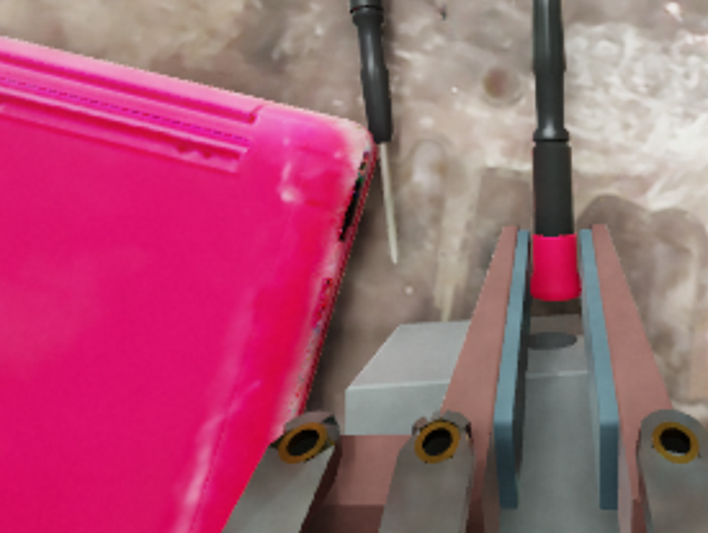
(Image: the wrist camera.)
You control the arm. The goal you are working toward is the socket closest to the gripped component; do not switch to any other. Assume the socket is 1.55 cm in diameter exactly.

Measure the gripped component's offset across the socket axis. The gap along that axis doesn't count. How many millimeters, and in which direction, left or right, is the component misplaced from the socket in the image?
3 mm, right
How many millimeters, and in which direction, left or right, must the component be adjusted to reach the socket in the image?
3 mm, left
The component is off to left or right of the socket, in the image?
Right
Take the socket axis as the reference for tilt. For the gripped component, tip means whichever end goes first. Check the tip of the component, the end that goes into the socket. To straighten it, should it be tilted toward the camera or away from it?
Toward the camera
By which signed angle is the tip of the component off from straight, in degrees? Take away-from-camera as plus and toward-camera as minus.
+4°
